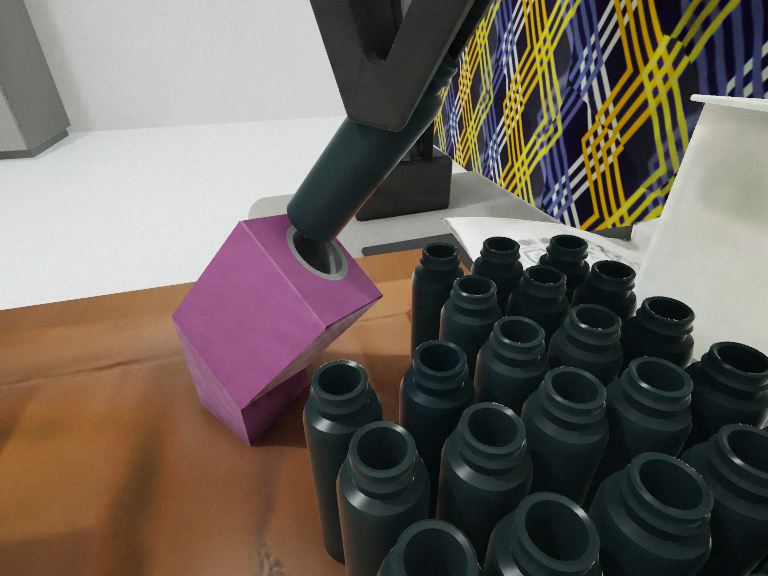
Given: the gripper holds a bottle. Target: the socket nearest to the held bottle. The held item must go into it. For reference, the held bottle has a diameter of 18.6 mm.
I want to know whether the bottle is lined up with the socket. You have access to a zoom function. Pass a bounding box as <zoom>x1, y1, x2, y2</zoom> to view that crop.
<zoom>230, 120, 430, 320</zoom>
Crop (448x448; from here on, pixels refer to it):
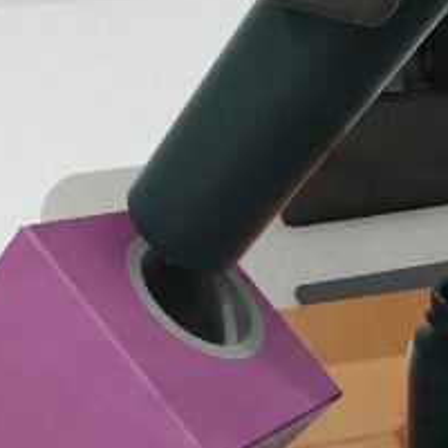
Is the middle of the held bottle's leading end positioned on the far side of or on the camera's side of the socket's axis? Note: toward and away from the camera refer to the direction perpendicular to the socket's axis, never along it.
far side
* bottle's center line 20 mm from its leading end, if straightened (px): (265, 129)
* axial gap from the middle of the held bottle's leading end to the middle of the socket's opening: 5.0 mm
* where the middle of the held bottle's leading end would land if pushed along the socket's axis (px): (165, 249)
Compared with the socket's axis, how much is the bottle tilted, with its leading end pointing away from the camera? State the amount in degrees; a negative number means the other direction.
7.8
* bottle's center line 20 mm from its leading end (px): (254, 132)
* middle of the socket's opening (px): (198, 293)
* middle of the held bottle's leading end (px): (183, 227)
